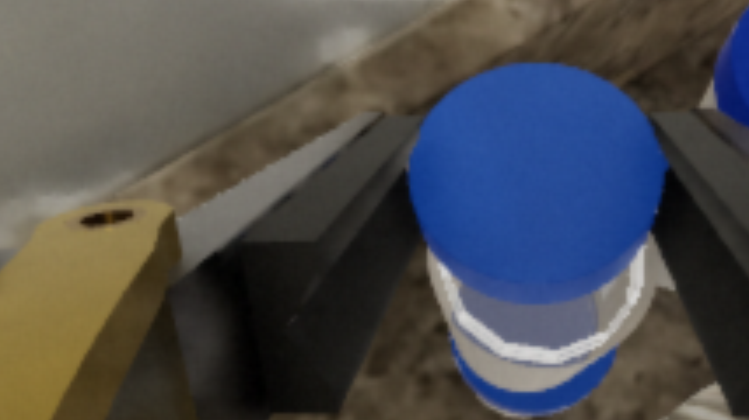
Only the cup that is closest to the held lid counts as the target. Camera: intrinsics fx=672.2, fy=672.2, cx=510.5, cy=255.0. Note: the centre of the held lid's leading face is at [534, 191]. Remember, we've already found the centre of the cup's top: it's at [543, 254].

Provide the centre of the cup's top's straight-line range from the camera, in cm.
12.8 cm
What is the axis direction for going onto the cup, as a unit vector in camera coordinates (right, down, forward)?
[-0.05, 0.31, 0.95]
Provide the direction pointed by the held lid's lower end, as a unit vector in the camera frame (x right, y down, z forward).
[0.03, 0.40, 0.92]
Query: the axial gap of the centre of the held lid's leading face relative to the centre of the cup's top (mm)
3.3 mm
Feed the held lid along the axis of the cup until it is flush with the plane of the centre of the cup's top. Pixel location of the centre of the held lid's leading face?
[533, 198]
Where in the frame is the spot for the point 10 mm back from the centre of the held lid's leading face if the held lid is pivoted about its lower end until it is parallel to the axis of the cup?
[539, 168]
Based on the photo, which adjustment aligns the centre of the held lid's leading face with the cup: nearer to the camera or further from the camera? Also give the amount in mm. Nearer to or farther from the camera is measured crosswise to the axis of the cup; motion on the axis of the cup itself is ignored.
Nearer, 10.8 mm
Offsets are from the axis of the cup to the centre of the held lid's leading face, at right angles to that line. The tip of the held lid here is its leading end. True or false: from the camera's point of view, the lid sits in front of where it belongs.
False
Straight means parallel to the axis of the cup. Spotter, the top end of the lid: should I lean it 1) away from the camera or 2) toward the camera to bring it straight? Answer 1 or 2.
2
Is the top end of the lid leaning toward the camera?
No
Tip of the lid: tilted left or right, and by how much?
Right by 5°
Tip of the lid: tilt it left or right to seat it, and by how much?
Left by 5°
